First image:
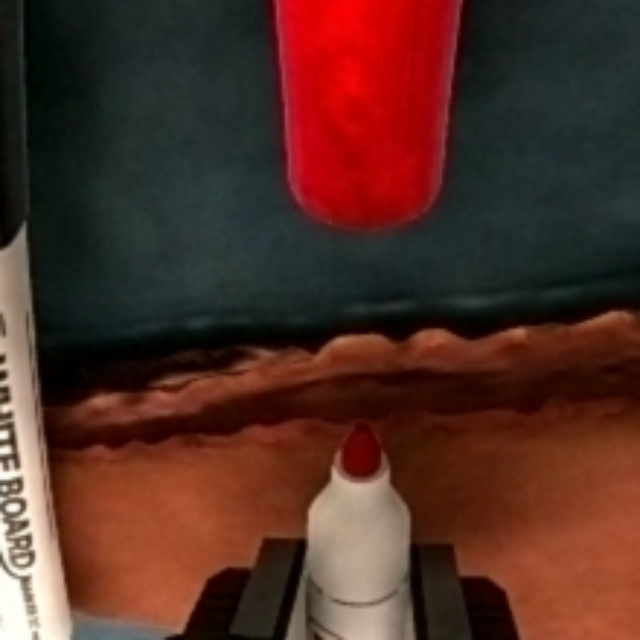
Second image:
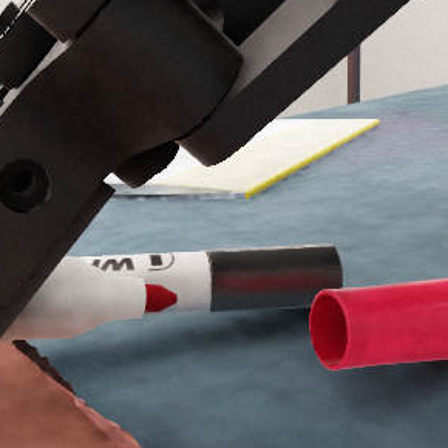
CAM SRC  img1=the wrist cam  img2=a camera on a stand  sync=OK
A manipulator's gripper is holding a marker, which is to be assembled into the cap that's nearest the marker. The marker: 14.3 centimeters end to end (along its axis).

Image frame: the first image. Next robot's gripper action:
Swing the marker's tail end 5° to the far side, pivoting on its leading end. Shift the marker 8.1 mm to the far side. Then guide it straight in.
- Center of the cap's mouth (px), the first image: [365, 180]
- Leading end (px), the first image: [362, 428]
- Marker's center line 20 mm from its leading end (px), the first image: [358, 534]
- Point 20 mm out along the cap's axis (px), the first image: [362, 319]
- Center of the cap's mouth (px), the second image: [328, 329]
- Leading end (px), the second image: [175, 298]
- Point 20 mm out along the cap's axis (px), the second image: [225, 339]
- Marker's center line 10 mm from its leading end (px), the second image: [116, 297]
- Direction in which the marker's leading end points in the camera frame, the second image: [0.94, 0.03, 0.33]
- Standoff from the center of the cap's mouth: 29.3 mm
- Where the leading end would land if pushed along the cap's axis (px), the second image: [332, 287]
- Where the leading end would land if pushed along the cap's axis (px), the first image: [365, 235]
